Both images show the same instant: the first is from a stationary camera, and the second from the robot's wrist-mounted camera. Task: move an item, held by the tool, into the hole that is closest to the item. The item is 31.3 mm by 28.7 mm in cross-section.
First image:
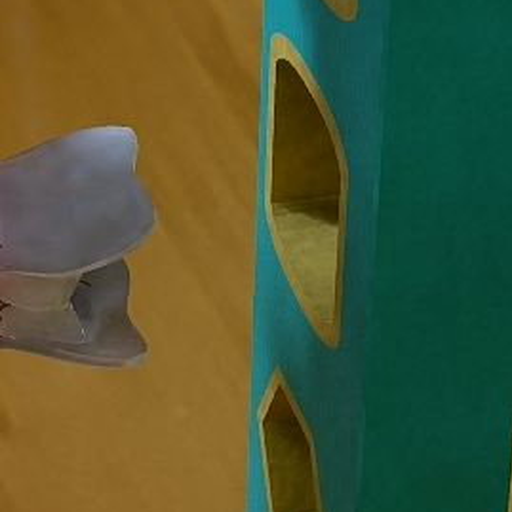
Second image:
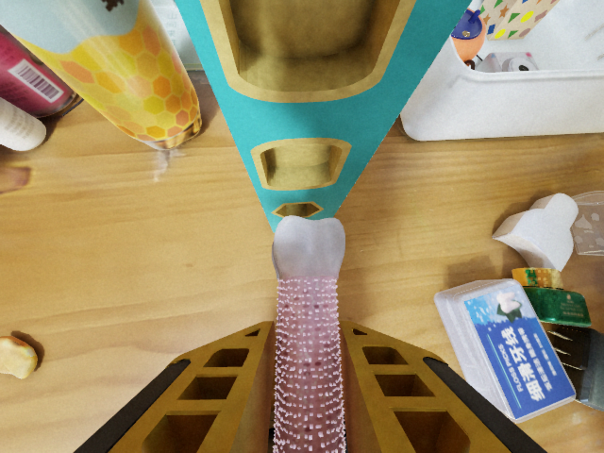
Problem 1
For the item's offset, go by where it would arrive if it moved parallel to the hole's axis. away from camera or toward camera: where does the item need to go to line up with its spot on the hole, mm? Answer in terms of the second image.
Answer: toward camera, 5.9 mm
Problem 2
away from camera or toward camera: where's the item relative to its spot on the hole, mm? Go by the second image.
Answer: away from camera, 5.9 mm
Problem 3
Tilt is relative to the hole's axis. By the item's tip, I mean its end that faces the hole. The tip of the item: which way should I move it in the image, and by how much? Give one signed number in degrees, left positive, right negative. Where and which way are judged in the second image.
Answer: 5°
